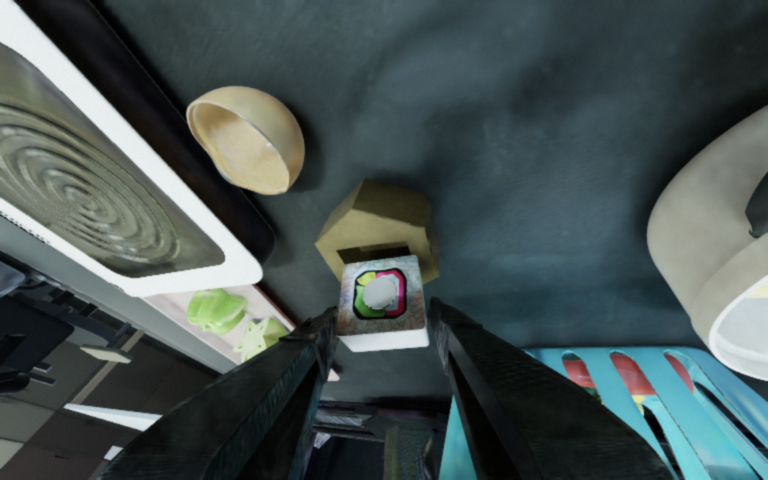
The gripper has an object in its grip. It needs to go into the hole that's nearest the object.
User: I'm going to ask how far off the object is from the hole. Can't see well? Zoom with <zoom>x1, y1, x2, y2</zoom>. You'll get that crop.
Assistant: <zoom>300, 180, 480, 360</zoom>
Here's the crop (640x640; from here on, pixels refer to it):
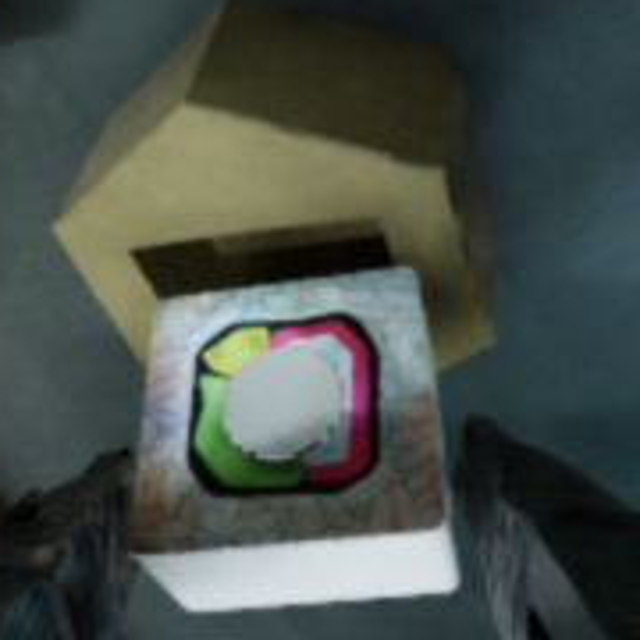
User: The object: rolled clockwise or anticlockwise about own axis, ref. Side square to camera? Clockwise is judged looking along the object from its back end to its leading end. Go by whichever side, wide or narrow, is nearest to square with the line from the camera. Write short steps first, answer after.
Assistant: Across its leading end, its midline runs from [179, 339] to [424, 307]
Square to the camera, that would run from [173, 325] to [424, 322]
So it's rolled about 12° anticlockwise
Answer: Anticlockwise
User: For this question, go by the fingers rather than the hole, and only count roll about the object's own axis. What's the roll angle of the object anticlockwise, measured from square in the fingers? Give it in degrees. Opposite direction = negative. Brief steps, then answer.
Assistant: Across its leading end, its midline runs from [179, 339] to [424, 307]
Square in the fingers, that would run from [174, 329] to [424, 318]
So it's rolled about 8° anticlockwise
Answer: 8
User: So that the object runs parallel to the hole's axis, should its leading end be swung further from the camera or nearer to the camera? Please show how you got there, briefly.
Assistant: If it were straight, the object would be seen about 50° from end-on
It's seen about 56° from end-on
Its back end leans 56 - 50 = 6° further from the camera, so its leading end points nearer to the camera
Answer: Further
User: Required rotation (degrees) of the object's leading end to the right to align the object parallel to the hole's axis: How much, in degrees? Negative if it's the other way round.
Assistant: 11
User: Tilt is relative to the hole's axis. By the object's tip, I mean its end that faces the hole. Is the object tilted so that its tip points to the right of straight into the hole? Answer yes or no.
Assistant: no
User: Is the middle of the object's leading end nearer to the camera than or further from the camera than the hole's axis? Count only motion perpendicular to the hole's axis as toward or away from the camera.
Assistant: Further
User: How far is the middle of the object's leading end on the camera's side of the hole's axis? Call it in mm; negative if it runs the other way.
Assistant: -1.6
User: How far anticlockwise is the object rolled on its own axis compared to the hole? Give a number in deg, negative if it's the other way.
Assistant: -7
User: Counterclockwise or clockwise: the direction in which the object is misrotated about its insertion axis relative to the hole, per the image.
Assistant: clockwise
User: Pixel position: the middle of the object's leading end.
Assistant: [298, 323]
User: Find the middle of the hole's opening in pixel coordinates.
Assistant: [273, 288]
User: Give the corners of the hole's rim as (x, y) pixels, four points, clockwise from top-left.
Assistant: [126, 248], [376, 214], [418, 328], [188, 348]
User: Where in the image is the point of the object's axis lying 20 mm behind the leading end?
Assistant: [300, 450]
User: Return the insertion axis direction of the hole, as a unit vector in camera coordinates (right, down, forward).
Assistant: [0.16, -0.67, 0.72]
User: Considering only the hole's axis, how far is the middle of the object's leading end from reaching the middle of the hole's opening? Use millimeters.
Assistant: 4.1 mm
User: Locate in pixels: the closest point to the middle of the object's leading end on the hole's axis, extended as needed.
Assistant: [267, 309]
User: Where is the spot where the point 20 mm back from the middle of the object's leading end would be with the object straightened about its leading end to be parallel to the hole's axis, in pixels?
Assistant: [274, 439]
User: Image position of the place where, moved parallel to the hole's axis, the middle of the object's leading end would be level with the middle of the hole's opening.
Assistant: [303, 302]
